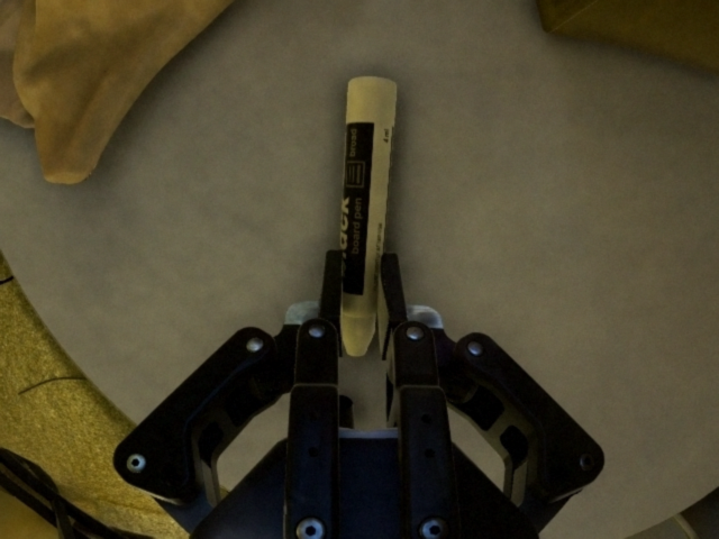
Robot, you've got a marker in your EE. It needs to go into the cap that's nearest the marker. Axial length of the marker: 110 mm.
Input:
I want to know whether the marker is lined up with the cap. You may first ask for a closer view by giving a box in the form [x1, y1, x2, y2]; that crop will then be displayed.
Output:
[240, 260, 460, 480]
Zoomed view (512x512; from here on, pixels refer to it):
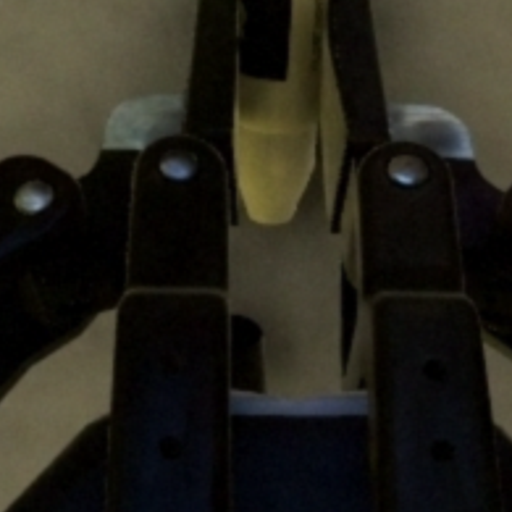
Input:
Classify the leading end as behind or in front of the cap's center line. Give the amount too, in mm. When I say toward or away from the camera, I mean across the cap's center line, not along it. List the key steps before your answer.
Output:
Leading end at [270, 214], cap at [224, 334]
Gap along the axis ≈ 25.4 mm
Pushed straight in, it lands at [267, 329]
Its miss has a component of 5.5 px away from the viewer
Scale that way ≈ 2.79 px/mm
Offset = 5.5 / 2.79 = 2.0 mm
Answer: 2.0 mm behind
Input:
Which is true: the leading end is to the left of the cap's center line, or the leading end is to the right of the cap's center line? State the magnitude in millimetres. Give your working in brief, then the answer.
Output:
Leading end at [270, 214], cap at [224, 334]
Gap along the axis ≈ 25.4 mm
Pushed straight in, it lands at [267, 329]
Its miss has a component of 42.1 px to the right
Scale that way ≈ 5.17 px/mm
Offset = 42.1 / 5.17 = 8.1 mm
Answer: 8.1 mm right
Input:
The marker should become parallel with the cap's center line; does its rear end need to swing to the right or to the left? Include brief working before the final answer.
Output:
Leading end at [270, 214]
30 mm back along its center line: [279, 57]
If it were straight, that would be at [274, 55]
The difference has a component of 5.6 px to the right
At about 5.83 px/mm, that's 5.6 / 5.83 = 1.0 mm
Its rear end leans asin(1.0 / 30) = 2° that way, so its leading end points to the left
Answer: left
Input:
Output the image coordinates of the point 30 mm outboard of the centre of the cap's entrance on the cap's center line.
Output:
[225, 195]
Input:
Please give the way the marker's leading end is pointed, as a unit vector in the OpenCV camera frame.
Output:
[-0.06, 0.97, 0.24]
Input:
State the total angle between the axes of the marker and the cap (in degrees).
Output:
2
